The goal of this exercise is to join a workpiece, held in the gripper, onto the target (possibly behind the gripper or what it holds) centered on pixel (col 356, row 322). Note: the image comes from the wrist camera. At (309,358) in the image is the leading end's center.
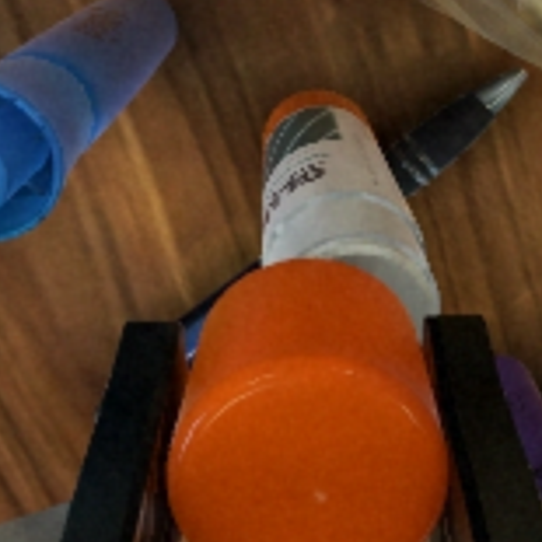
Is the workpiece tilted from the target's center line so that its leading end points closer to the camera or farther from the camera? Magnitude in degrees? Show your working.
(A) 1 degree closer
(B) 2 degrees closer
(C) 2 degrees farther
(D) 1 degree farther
Leading end at (309,358)
20 mm back along its center line: (313,455)
If it were straight, that would be at (320,460)
The difference has a component of 5.6 px closer to the camera
At about 8.47 px/mm, that's 5.6 / 8.47 = 0.7 mm
Its back end leans asin(0.7 / 20) = 2° that way, so its leading end points farther from the camera
Answer: C
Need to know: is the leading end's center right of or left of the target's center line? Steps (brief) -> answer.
Leading end at (309,358), target at (356,322)
Gap along the axis ≈ 11.7 mm
Pushed straight on, it lands at (304,315)
Its miss has a component of 49.8 px left
Scale that way ≈ 7.17 px/mm
Offset = 49.8 / 7.17 = 6.9 mm
Answer: Left
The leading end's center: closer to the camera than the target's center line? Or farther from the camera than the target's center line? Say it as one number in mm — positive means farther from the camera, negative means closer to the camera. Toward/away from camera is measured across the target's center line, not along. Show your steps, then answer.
Leading end at (309,358), target at (356,322)
Gap along the axis ≈ 11.7 mm
Pushed straight on, it lands at (304,315)
Its miss has a component of 17.1 px closer to the camera
Scale that way ≈ 6.48 px/mm
Offset = 17.1 / 6.48 = 2.6 mm
Answer: -2.6
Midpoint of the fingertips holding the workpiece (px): (308,377)
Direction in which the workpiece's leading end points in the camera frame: [-0.05, -0.23, 0.97]
